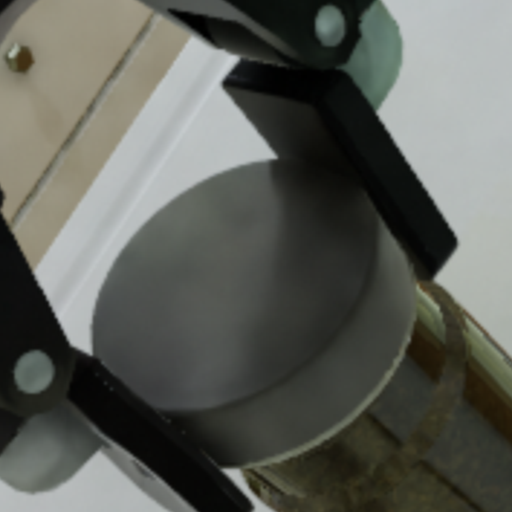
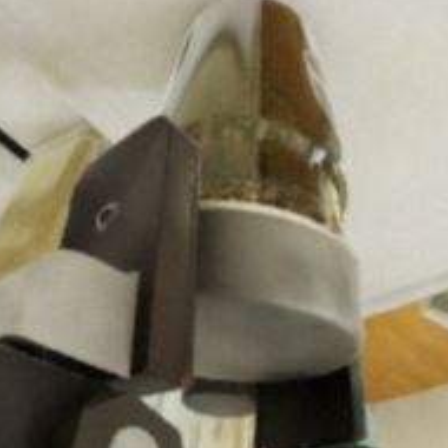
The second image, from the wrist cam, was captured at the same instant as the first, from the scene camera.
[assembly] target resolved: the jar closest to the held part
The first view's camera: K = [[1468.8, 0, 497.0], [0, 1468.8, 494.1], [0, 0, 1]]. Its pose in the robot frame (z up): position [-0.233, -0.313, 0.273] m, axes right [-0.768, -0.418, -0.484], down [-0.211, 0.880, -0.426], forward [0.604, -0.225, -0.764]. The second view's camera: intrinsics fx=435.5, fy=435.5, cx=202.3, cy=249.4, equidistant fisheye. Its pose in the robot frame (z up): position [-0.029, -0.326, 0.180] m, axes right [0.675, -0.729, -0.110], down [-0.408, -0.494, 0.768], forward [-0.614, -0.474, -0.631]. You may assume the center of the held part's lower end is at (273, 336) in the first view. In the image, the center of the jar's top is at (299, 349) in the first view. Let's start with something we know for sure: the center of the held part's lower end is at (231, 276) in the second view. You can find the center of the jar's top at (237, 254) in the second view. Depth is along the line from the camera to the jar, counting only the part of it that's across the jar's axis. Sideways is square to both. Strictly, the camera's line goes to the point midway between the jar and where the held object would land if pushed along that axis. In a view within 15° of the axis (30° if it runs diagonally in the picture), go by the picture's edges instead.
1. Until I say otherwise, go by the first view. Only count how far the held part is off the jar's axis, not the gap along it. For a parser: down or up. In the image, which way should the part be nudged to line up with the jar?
up
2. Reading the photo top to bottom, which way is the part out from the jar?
Toward the bottom
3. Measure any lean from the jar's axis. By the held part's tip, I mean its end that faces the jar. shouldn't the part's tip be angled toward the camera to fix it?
yes
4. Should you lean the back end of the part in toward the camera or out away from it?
away
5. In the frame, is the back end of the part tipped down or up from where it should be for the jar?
up
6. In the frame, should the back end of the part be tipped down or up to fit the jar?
down
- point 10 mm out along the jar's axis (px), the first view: (258, 314)
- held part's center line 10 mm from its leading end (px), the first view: (241, 295)
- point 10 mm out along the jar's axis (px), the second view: (233, 300)
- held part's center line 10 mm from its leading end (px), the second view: (225, 330)
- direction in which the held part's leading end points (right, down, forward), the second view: [0.11, -0.86, 0.49]
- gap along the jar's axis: 6 mm
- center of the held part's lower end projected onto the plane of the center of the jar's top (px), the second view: (233, 252)
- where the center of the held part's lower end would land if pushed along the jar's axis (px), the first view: (296, 355)
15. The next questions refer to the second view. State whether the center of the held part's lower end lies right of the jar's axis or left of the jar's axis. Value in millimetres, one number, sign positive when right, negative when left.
-1
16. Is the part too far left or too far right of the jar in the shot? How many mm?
Left, 1 mm
